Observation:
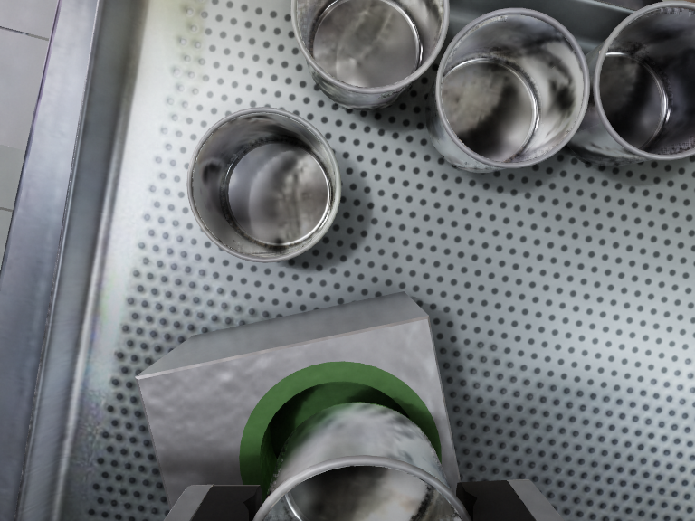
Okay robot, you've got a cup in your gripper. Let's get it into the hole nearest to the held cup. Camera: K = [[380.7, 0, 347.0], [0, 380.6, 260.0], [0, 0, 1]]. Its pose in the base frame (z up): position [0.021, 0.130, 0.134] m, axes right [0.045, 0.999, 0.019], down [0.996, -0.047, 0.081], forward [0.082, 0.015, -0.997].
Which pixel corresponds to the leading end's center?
[357, 474]

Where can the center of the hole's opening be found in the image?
[340, 459]

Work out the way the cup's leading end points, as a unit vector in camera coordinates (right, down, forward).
[-0.01, -0.15, 0.99]

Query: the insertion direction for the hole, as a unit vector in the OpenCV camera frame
[-0.02, -0.08, 1.00]

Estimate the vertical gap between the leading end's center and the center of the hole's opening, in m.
0.0058

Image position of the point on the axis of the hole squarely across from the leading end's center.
[340, 474]

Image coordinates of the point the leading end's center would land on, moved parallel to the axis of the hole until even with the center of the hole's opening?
[356, 459]

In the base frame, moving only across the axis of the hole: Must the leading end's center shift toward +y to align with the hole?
no

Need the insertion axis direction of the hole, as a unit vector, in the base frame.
[0.00, 0.00, -1.00]

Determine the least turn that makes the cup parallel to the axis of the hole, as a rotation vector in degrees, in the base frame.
[-1, -4, 0]

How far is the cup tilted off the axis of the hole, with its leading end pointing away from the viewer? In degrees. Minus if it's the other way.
-3.7

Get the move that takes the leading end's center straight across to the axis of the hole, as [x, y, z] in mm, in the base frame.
[-0.2, -3.9, 0.0]

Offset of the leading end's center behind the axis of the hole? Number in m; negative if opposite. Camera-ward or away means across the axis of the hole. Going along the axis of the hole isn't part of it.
0.0002

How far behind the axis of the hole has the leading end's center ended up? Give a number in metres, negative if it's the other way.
0.0002

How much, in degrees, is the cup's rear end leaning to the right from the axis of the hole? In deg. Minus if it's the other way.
-0.5
